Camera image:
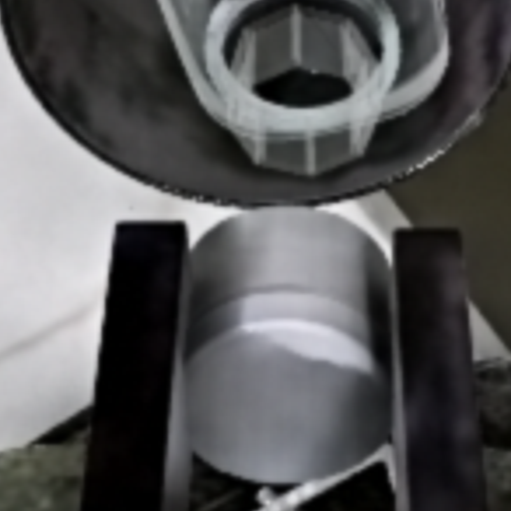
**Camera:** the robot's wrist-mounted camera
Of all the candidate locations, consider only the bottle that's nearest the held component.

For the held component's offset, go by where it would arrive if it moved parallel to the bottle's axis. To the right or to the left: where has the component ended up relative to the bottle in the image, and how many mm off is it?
To the left, 2 mm
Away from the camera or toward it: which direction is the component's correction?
Toward the camera.
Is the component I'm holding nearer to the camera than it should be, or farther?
It's farther than it should be.
